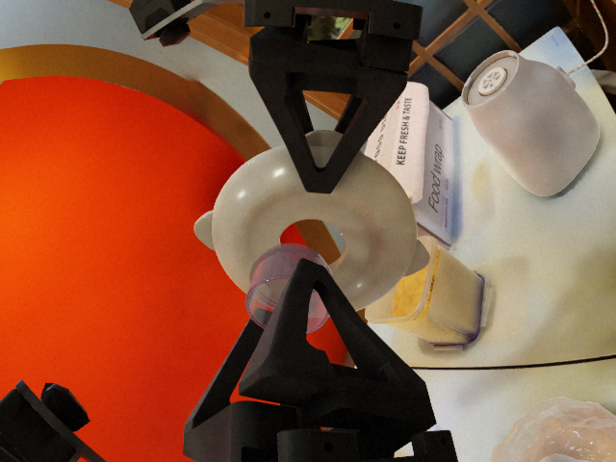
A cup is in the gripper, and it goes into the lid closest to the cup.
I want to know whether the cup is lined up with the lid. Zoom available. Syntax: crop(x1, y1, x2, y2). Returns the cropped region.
crop(210, 110, 490, 390)
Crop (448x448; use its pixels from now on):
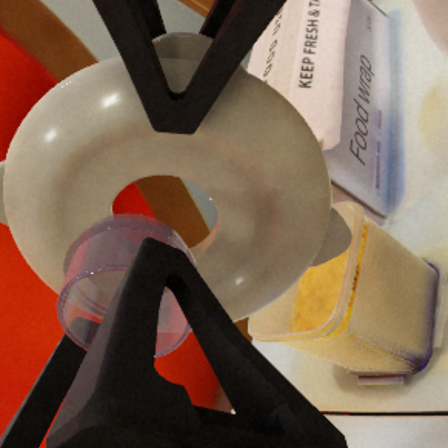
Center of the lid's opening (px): (162, 231)
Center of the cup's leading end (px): (132, 260)
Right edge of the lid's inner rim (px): (273, 245)
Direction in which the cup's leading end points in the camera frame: [0.06, -0.53, 0.85]
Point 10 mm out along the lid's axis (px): (161, 246)
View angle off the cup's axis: 40°
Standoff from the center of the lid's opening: 24.5 mm
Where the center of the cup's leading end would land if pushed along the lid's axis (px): (139, 219)
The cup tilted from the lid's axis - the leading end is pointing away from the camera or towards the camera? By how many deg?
Away, 1°
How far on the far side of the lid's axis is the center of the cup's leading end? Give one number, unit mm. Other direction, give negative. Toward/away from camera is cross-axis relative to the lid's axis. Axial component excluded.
-4.1
